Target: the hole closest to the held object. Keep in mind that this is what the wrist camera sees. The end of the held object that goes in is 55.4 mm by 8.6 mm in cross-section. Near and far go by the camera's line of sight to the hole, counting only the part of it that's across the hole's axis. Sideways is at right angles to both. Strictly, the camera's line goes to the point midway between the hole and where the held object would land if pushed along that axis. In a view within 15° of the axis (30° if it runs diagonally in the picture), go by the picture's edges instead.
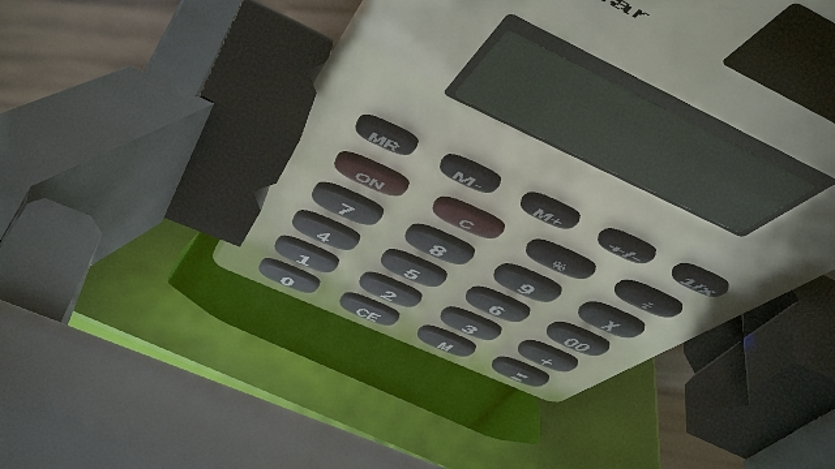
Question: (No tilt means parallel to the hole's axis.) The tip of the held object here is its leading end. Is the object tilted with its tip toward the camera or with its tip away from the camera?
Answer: It's tilted 14° with its tip away from the camera.

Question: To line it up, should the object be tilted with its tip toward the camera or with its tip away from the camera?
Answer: Tilt it 14° with its tip toward the camera.
